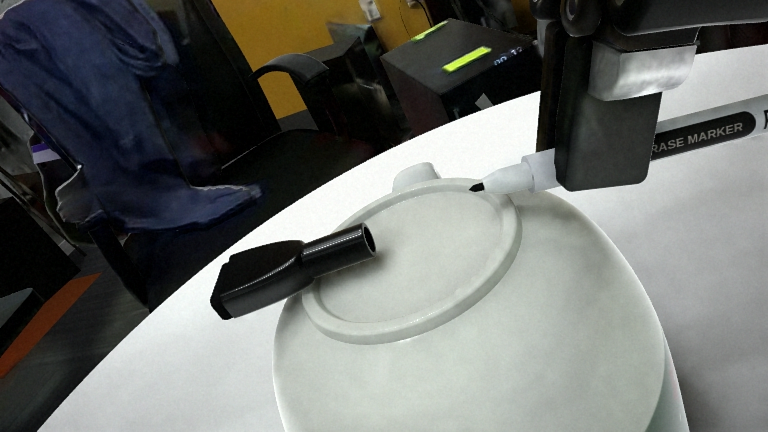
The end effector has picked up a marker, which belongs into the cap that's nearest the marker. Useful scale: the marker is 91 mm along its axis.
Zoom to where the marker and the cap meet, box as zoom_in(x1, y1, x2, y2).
zoom_in(290, 50, 570, 330)
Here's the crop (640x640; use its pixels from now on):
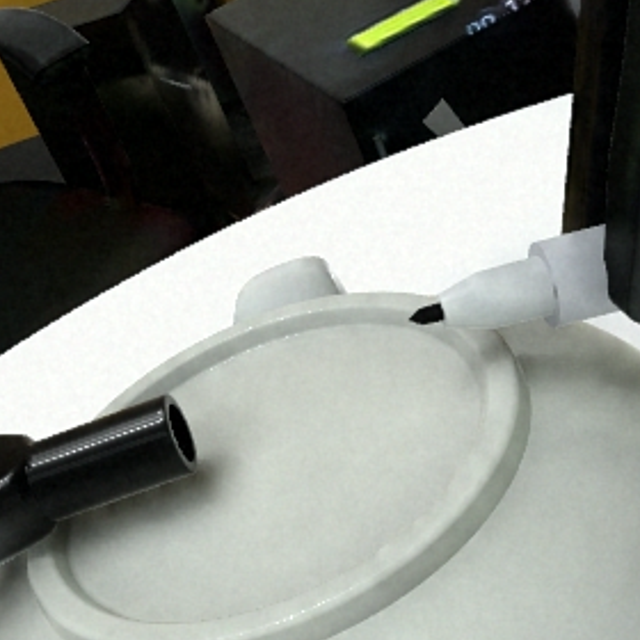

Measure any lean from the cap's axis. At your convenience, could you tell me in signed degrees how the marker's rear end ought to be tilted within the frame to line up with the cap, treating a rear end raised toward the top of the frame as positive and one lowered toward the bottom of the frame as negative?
+6°

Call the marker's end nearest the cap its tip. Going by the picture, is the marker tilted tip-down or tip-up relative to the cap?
tip-up

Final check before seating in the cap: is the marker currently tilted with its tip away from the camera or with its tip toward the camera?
It is tilted with its tip 12° toward the camera.

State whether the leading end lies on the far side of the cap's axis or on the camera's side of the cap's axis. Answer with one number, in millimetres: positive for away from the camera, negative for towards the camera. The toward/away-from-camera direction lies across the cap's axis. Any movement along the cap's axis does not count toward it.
-0.5

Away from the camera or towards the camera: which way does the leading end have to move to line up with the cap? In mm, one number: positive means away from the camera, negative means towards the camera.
+0.5
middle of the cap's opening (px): (181, 432)
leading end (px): (407, 320)
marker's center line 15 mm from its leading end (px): (535, 287)
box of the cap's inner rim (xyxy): [168, 403, 194, 462]
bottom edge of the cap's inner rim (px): (192, 462)
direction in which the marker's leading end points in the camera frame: [-0.97, 0.25, 0.00]
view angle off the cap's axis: 76°
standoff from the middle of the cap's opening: 29.7 mm
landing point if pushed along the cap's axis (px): (170, 406)
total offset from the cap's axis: 3.4 mm
